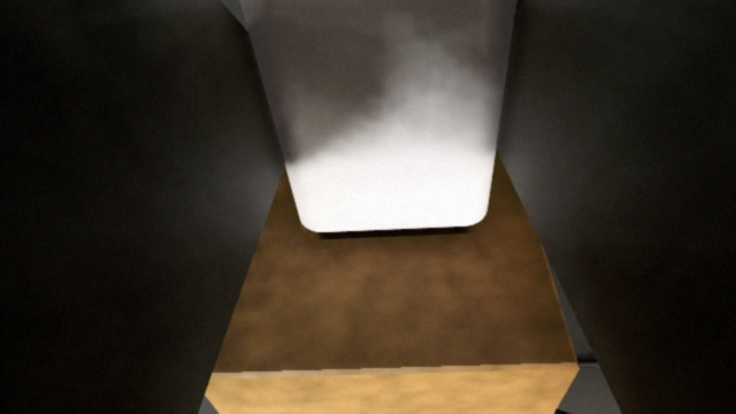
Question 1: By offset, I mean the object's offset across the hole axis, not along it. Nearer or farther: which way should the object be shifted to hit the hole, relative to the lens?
Farther
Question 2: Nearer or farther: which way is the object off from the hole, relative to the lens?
Nearer
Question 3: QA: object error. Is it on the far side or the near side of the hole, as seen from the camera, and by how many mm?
Near side, 3 mm
